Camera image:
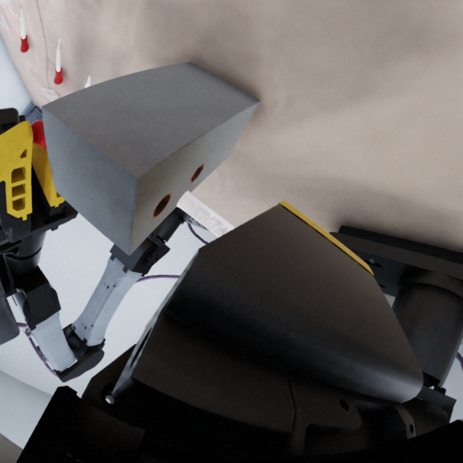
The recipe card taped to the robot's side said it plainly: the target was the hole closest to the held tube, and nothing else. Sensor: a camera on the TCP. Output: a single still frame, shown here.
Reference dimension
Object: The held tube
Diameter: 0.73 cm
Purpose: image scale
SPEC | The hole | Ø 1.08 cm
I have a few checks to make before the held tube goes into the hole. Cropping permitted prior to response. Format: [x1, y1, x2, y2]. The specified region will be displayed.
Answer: [140, 130, 250, 240]
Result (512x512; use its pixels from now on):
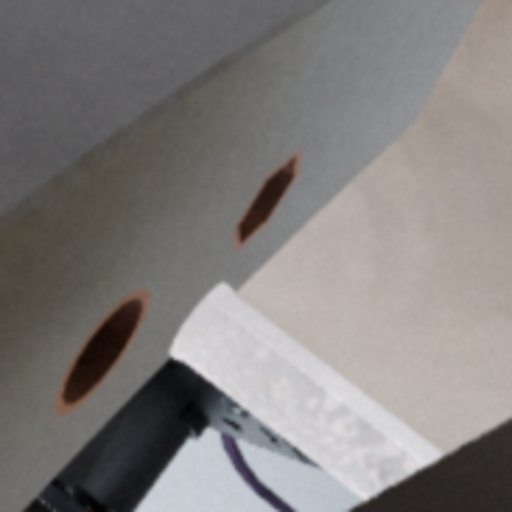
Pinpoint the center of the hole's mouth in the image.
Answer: [102, 352]
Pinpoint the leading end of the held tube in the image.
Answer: [197, 318]
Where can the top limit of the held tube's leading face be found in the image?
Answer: [226, 282]
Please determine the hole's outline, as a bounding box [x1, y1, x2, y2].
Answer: [63, 299, 141, 404]
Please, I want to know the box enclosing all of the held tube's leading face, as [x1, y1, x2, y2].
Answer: [169, 282, 226, 355]
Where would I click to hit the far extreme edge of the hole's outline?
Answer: [117, 359]
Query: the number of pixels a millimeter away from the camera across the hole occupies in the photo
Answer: 3.1
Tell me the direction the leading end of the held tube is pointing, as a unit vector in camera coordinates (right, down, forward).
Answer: [-0.79, -0.61, -0.07]
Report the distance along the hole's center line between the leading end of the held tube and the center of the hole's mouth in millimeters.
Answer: 6.1 mm
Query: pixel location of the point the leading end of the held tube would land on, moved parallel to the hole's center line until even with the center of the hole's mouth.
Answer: [139, 277]
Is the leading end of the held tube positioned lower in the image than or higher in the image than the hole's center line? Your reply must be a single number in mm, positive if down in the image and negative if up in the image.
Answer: -6.8
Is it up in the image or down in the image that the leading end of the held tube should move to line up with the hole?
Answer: down
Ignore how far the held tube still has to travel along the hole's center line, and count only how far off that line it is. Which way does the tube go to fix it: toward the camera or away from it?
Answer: Away from the camera, 4.3 mm.
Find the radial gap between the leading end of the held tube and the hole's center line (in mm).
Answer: 8.1 mm
